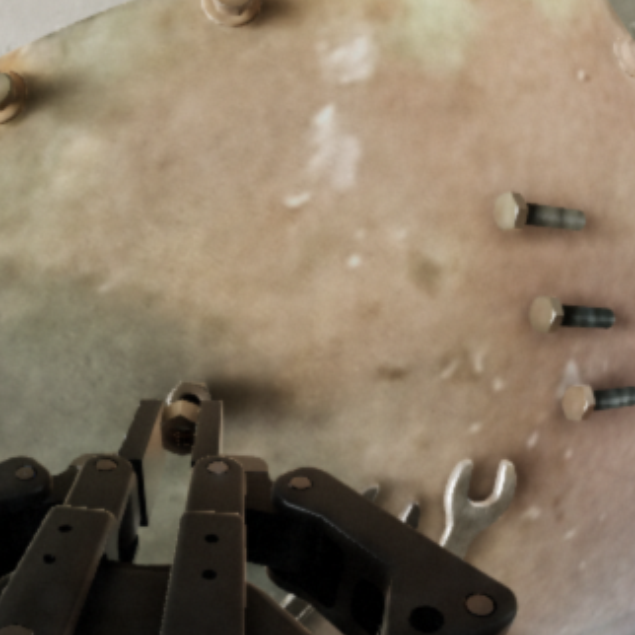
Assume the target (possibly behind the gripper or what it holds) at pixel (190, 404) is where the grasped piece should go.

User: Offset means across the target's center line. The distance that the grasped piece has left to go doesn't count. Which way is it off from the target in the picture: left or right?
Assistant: Left

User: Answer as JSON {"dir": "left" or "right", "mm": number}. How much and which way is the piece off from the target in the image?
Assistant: {"dir": "left", "mm": 2}

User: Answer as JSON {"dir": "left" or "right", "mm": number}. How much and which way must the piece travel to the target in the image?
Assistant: {"dir": "right", "mm": 2}

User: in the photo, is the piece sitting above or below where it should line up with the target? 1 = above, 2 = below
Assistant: 2

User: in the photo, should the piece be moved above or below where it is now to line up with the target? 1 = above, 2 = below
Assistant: 1

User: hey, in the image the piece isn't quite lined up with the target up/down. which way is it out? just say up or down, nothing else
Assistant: down

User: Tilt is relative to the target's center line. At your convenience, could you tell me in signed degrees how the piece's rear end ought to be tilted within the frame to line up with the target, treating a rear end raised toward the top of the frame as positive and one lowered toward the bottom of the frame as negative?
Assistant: +26.9°

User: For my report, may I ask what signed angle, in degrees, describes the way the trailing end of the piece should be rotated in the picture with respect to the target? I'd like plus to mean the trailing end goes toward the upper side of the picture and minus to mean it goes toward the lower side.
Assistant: +26.9°

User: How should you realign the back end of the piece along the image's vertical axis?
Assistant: Tilt it up
